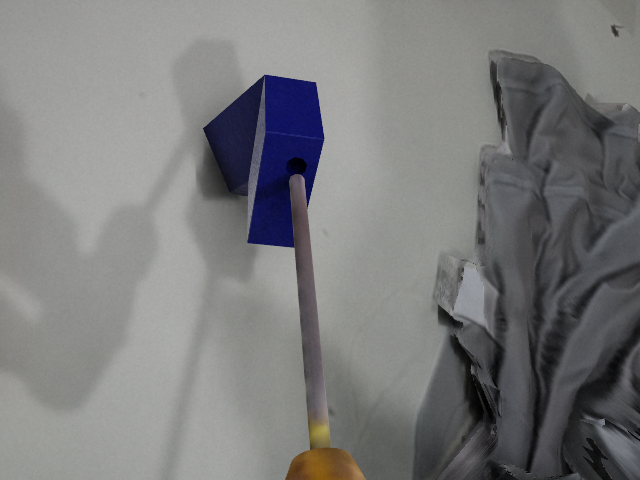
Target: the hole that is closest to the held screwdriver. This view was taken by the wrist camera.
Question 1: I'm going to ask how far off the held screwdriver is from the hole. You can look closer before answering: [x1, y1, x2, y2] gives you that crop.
[250, 120, 370, 240]
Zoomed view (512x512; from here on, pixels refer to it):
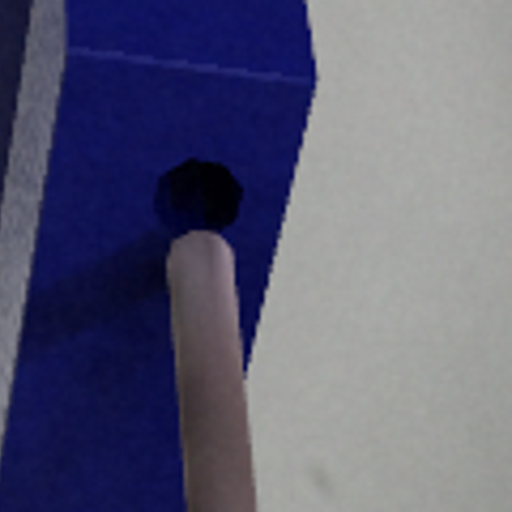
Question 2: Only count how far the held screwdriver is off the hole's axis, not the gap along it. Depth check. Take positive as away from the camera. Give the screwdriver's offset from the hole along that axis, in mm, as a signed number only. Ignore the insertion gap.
+3.2
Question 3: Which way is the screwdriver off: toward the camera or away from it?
Away from the camera, 3.2 mm.
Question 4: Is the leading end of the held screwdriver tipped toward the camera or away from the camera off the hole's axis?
Toward
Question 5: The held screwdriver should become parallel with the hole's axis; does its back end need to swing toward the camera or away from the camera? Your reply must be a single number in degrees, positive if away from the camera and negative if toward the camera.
-6.0
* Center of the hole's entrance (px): (198, 199)
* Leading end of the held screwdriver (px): (199, 255)
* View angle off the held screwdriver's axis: 42.6°
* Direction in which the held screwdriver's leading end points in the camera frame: [-0.08, -0.75, 0.66]
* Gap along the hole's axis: 2.4 mm
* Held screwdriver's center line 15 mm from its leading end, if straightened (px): (209, 387)
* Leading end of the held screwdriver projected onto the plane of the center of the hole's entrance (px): (198, 235)
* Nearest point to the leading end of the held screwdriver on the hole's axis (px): (199, 218)
